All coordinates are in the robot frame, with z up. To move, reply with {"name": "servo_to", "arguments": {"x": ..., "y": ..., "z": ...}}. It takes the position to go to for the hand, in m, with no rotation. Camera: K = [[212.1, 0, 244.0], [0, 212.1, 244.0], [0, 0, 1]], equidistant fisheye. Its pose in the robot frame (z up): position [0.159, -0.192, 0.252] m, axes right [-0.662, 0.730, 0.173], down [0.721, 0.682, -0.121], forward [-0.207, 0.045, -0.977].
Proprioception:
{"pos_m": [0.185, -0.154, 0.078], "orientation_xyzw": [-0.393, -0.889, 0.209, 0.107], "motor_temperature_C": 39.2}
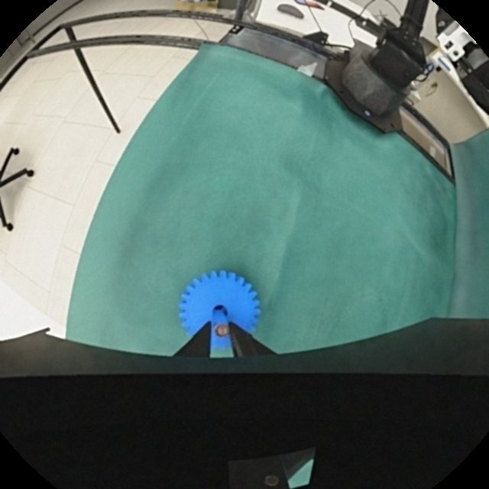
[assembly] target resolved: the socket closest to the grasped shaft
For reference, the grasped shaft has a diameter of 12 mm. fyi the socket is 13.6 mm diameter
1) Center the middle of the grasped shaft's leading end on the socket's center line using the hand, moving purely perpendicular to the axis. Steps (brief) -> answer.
Now at [0.185, -0.154, 0.078]
Move by [-0.004, -0.001, 0.000]
x: 0.185 - 0.004 = 0.181
y: -0.154 - 0.001 = -0.155
z: 0.078 + 0.000 = 0.078
So: {"name": "servo_to", "arguments": {"x": 0.181, "y": -0.155, "z": 0.078}}
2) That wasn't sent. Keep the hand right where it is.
{"name": "servo_to", "arguments": {"x": 0.185, "y": -0.154, "z": 0.078}}
